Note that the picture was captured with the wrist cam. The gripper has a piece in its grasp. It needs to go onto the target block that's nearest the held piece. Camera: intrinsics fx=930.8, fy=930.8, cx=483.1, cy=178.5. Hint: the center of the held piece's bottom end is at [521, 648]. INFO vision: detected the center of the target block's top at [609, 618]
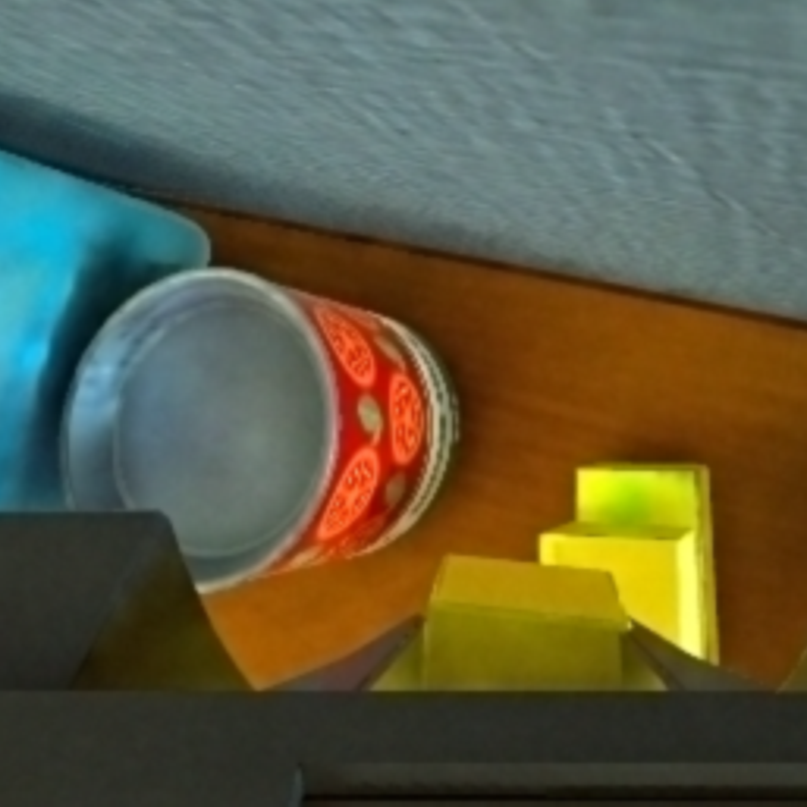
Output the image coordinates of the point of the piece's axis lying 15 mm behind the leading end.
[521, 682]

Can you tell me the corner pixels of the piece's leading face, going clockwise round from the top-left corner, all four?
[443, 550], [615, 570], [601, 750], [425, 727]

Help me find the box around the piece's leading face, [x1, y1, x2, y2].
[425, 550, 615, 750]

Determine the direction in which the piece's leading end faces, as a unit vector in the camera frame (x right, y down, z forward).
[0.04, 0.15, 0.99]

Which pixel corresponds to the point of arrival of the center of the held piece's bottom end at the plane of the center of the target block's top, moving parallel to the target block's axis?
[561, 617]

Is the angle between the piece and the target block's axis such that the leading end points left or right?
Left

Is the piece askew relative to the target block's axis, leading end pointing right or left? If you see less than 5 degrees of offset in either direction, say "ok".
Left

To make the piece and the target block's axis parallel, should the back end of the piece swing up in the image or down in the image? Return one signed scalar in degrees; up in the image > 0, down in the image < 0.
7

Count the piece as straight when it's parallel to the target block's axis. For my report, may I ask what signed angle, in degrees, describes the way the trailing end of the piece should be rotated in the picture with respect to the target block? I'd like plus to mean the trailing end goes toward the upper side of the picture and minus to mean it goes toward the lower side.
+7°

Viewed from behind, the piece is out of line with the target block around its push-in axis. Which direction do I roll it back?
Counterclockwise

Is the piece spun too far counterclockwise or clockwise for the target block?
Clockwise

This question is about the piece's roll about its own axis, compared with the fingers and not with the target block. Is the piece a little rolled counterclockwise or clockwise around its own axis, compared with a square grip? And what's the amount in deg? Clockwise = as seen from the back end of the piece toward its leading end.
Clockwise, 7 degrees

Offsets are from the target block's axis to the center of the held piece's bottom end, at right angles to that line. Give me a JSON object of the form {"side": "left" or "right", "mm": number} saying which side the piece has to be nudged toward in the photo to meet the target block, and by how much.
{"side": "right", "mm": 10}

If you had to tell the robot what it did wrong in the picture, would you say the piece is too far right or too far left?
I'd say it's too far left.
